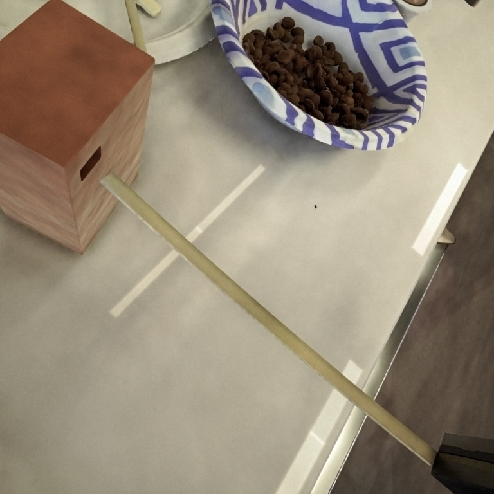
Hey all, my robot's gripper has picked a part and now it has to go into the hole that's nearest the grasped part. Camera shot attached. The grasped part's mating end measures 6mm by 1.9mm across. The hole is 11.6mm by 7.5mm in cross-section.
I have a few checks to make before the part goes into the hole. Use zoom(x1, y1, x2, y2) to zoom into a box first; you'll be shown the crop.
zoom(60, 130, 190, 260)
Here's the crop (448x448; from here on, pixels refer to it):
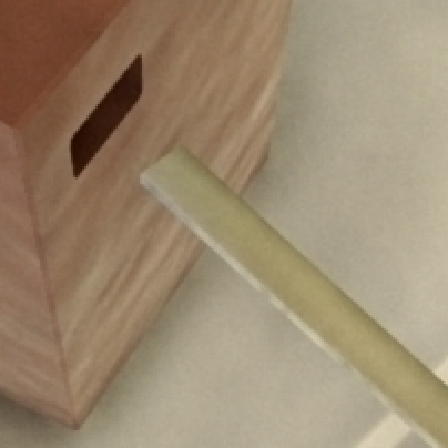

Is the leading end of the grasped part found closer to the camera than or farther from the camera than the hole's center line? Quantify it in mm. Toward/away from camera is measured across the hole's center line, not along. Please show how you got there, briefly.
Leading end at (160, 162), hole at (107, 116)
Gap along the axis ≈ 5.6 mm
Pushed straight in, it lands at (105, 132)
Its miss has a component of 6.0 px farther from the camera
Scale that way ≈ 3.47 px/mm
Offset = 6.0 / 3.47 = 1.7 mm
Answer: Farther, 1.7 mm

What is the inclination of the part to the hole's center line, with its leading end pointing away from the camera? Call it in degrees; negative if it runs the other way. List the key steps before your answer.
If it were straight, the part would be seen about 76° from end-on
It's seen about 70° from end-on
Its tail end leans 76 - 70 = 6° closer to the camera, so its leading end points farther from the camera
Answer: 6
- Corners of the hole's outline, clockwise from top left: (141, 50), (142, 94), (74, 181), (69, 140)
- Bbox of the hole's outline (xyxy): [69, 50, 142, 181]
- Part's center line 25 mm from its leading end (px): (364, 332)
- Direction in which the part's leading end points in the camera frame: [-0.76, -0.64, -0.06]
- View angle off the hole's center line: 73 degrees
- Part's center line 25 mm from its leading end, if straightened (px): (395, 292)
